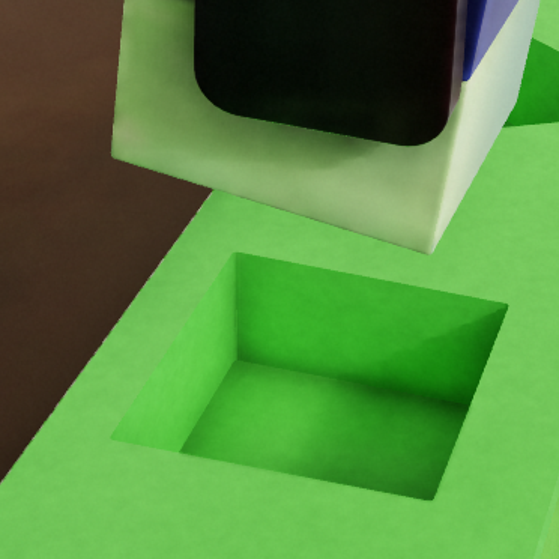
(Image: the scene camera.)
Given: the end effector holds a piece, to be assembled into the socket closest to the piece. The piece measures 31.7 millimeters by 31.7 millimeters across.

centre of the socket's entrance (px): [325, 366]
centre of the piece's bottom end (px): [329, 128]
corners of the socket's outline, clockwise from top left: [233, 251], [509, 304], [432, 501], [108, 439]
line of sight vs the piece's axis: 57°
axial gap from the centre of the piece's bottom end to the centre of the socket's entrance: 32.5 mm
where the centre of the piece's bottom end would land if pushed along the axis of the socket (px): [323, 370]
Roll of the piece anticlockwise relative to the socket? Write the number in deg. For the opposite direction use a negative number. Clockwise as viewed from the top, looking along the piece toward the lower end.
-2
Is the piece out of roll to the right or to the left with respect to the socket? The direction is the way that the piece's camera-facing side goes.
left
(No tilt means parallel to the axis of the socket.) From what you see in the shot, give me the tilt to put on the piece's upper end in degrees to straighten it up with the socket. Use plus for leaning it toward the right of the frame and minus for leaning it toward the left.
-6°
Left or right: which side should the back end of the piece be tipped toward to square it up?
Left
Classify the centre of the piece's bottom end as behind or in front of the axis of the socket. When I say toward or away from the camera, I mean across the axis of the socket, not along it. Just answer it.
in front
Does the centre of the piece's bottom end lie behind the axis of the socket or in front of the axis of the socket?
in front
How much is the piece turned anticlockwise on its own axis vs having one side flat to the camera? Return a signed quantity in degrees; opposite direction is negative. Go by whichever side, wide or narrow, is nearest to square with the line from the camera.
-15
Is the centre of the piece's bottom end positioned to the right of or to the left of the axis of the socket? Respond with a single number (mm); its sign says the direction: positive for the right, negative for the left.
-0.2
